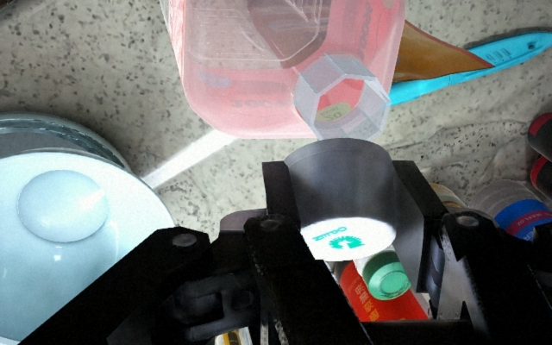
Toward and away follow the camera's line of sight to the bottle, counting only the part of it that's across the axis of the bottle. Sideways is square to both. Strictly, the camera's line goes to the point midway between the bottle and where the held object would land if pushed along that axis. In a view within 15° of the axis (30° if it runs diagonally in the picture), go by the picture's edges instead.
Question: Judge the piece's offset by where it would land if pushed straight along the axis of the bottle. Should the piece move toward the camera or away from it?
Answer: toward

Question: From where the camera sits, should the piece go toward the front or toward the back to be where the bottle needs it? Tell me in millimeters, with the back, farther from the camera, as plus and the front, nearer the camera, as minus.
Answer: -2 mm

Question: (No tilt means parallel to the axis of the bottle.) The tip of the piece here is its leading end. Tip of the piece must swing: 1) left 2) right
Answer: 1

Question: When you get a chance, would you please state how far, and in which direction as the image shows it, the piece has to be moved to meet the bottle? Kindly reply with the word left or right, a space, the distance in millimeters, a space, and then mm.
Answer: right 13 mm

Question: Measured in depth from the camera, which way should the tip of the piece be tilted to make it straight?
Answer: Away from the camera
